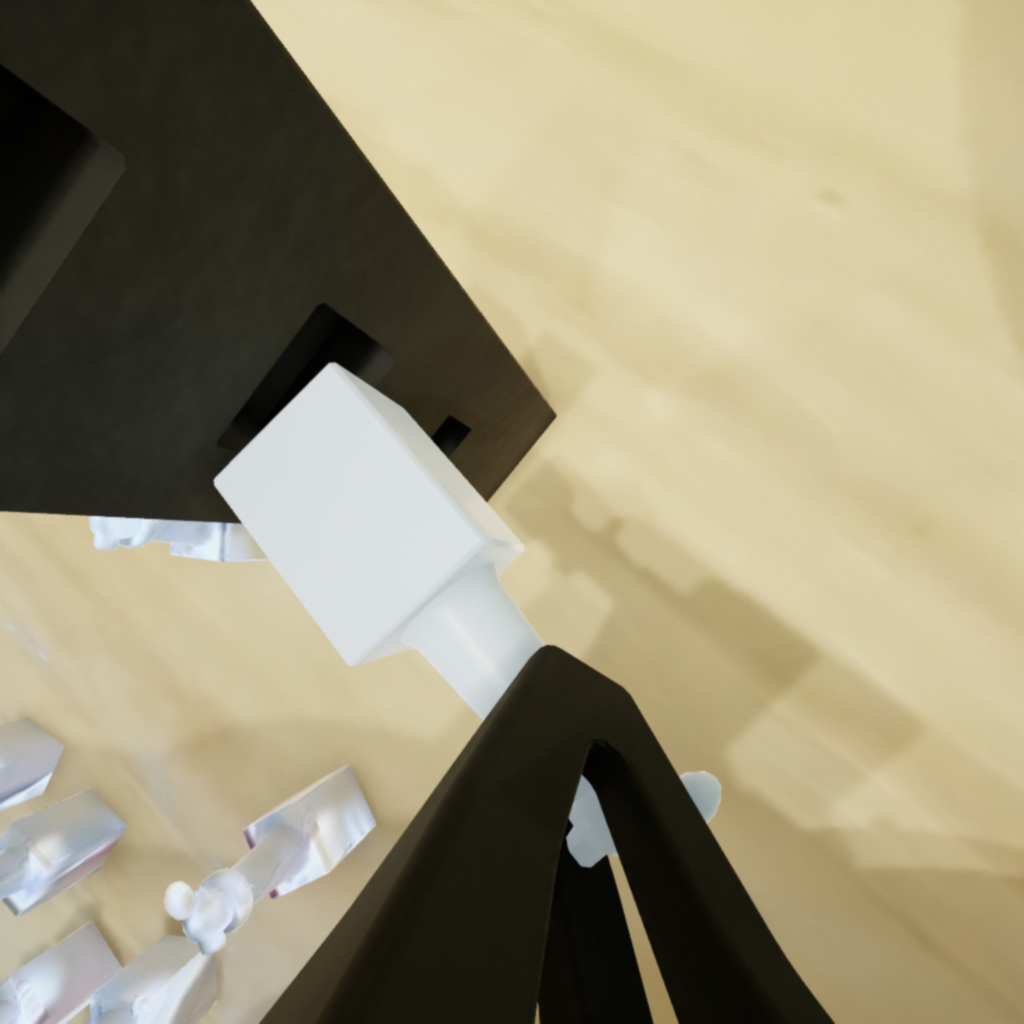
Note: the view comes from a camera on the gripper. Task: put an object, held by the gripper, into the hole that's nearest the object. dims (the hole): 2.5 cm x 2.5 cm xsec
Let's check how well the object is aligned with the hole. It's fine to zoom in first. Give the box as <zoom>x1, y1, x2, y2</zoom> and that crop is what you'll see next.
<zoom>90, 100, 720, 730</zoom>
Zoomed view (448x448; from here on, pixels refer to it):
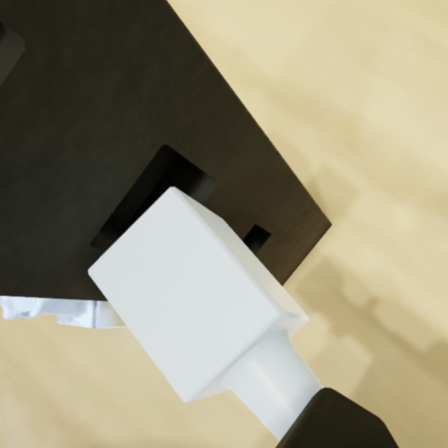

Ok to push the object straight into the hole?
Not yet. Tilt the object's back end 8° up in the image, pivoting on its leading end. Turn it 2° counterclockwise, as seen from its back end. Shift the object 5.0 mm up in the image. Then push it straight in.

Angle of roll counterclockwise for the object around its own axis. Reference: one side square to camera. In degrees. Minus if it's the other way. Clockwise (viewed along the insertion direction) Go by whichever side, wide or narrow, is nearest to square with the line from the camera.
16

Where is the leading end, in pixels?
(160, 241)

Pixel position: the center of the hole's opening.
(161, 210)

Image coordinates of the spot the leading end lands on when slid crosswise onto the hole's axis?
(176, 224)

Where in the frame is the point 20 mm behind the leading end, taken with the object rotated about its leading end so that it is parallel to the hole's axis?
(225, 300)

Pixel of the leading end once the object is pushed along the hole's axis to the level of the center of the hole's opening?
(145, 227)
